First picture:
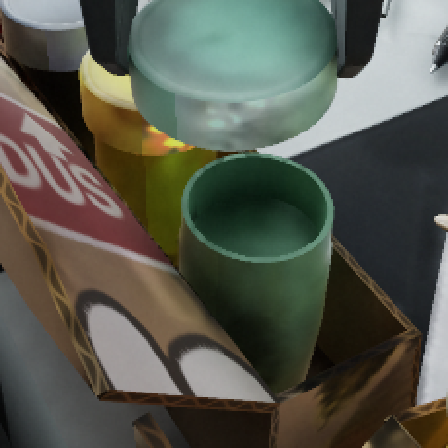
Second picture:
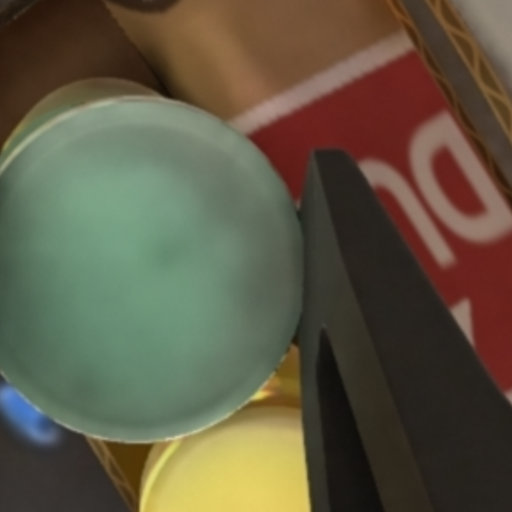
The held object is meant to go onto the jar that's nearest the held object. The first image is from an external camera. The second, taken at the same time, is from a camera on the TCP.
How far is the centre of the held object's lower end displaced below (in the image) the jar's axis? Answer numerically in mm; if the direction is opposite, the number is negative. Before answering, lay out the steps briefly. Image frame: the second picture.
Leading end at (134,256), jar at (95,212)
Gap along the axis ≈ 25.9 mm
Pushed straight on, it lands at (138,206)
Its miss has a component of 6.3 px toward the top of the picture
Scale that way ≈ 8.78 px/mm
Offset = 6.3 / 8.78 = 0.7 mm
So: -0.7
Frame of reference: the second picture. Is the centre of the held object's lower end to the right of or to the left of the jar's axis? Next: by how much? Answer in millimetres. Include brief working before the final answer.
Leading end at (134,256), jar at (95,212)
Gap along the axis ≈ 25.9 mm
Pushed straight on, it lands at (138,206)
Its miss has a component of 42.6 px to the right
Scale that way ≈ 8.8 px/mm
Offset = 42.6 / 8.8 = 4.8 mm
So: Right, 4.8 mm
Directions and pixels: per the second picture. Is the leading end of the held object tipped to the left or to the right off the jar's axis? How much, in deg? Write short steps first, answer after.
Leading end at (134,256)
10 mm back along its center line: (139,273)
If it were straight, that would be at (132,280)
The difference has a component of 6.6 px to the right
At about 11.33 px/mm, that's 6.6 / 11.33 = 0.6 mm
Its back end leans asin(0.6 / 10) = 3° that way, so its leading end points to the left
So: Left, 3°
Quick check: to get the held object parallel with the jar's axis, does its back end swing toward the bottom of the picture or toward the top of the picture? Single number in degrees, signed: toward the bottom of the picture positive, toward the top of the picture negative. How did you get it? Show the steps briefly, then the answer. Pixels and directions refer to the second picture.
Leading end at (134,256)
10 mm back along its center line: (139,273)
If it were straight, that would be at (132,280)
The difference has a component of 7.5 px toward the top of the picture
At about 11.29 px/mm, that's 7.5 / 11.29 = 0.7 mm
Its back end leans asin(0.7 / 10) = 4° that way, so its leading end points toward the bottom of the picture
So: 4
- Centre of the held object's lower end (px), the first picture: (233,79)
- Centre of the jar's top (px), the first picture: (257,203)
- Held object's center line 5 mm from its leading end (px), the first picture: (232,52)
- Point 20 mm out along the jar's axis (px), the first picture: (263,108)
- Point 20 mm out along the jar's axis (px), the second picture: (87,250)
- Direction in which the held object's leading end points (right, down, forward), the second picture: [-0.03, 0.05, 1.00]
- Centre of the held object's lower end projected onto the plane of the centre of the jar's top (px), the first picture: (228,205)
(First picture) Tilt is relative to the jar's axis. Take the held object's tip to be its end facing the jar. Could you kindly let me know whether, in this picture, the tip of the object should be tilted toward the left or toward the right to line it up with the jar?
The tip should be tilted toward the left.
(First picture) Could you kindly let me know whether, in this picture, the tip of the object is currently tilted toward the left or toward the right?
The tip is tilted toward the right.
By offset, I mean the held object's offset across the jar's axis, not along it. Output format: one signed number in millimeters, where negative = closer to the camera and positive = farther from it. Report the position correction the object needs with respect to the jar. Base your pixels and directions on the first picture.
0.9
